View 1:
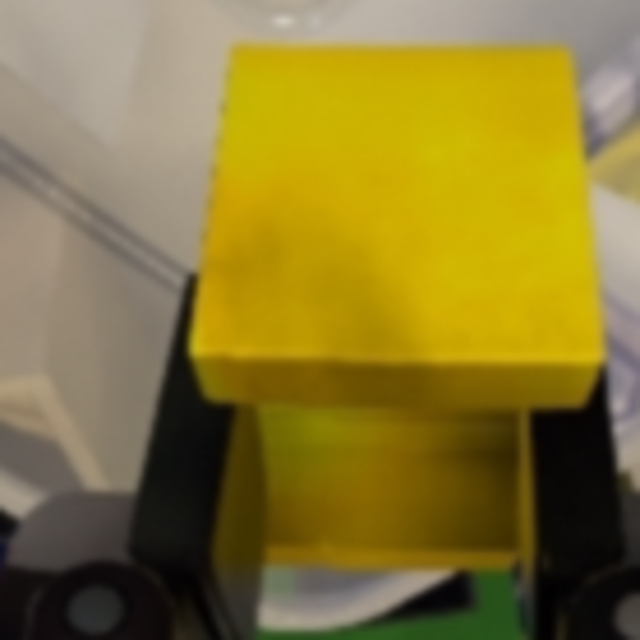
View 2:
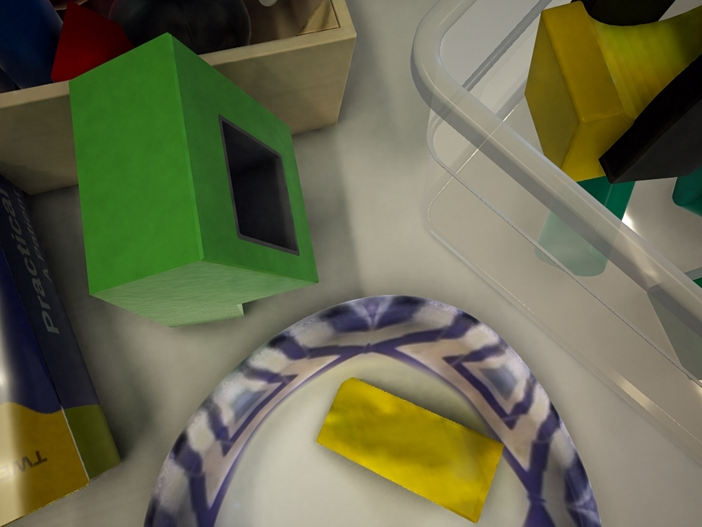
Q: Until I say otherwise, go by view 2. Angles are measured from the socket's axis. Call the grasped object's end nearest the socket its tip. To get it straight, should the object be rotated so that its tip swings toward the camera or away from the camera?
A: Away from the camera
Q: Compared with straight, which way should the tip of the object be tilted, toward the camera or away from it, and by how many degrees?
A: Away from the camera, 10°
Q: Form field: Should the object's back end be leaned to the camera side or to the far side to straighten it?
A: The back end should be leaned 10° to the camera side.
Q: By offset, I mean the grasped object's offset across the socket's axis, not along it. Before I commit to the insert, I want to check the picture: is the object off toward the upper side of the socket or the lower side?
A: It's off toward the lower side in the picture.
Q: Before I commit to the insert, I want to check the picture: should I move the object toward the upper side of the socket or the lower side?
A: Move it toward the upper side in the picture.
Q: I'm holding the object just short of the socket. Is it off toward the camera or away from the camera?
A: It's off away from the camera.
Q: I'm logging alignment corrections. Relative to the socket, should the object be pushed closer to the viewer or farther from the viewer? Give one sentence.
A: It should be pushed closer to the viewer.
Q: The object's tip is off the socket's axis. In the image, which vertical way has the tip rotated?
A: Up
